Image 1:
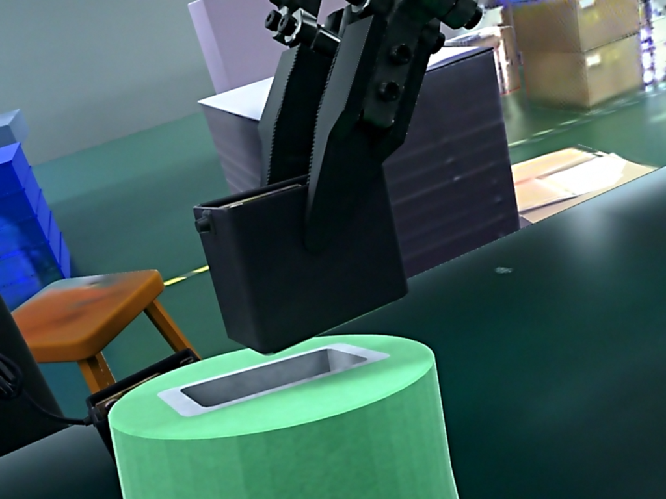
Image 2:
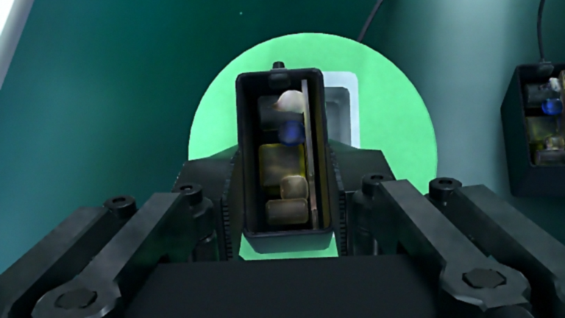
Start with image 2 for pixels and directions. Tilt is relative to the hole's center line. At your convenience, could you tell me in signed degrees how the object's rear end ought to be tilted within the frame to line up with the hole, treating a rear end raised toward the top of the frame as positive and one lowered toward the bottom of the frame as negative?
-7°
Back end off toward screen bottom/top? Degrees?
Toward screen top, 7°
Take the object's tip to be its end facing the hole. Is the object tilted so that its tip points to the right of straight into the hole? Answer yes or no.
yes
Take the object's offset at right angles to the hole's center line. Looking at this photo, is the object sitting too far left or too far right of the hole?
It's sitting too far left.
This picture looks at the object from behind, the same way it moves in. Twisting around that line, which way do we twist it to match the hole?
Clockwise.
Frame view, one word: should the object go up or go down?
up
